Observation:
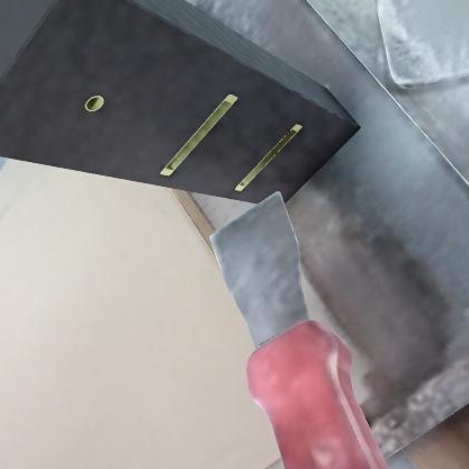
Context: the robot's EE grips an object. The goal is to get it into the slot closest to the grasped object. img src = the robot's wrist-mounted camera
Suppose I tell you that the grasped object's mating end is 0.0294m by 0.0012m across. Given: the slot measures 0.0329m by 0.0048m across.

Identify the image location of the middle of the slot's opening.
(198, 136)

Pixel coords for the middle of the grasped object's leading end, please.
(243, 213)

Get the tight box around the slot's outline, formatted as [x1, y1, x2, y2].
[165, 100, 232, 170]

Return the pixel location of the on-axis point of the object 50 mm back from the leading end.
(282, 325)

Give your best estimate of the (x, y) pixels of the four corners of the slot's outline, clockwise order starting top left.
(224, 100), (232, 103), (173, 170), (165, 168)

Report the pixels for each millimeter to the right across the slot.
2.9

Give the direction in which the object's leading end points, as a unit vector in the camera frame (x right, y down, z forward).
[-0.25, -0.68, 0.69]

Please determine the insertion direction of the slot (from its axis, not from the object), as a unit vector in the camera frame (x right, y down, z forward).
[-0.56, -0.76, 0.33]

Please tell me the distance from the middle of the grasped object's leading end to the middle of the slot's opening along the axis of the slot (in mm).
31.7 mm

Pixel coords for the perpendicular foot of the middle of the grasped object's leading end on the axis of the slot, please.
(247, 203)

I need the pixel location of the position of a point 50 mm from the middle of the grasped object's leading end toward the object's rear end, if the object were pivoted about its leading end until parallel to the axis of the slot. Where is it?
(330, 331)

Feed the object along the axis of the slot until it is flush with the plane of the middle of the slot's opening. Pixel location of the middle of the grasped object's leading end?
(195, 148)

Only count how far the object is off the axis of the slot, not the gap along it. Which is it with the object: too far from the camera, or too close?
Too far from the camera, 5.1 mm.

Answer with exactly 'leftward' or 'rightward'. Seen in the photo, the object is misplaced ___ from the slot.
leftward

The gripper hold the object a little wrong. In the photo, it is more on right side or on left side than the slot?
Left side

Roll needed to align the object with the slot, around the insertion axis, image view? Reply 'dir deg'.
ccw 12.2

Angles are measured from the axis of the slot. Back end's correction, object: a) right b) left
a

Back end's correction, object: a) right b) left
a

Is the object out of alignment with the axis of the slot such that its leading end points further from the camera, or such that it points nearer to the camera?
further

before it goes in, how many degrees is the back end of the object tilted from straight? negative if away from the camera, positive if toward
+25.0°
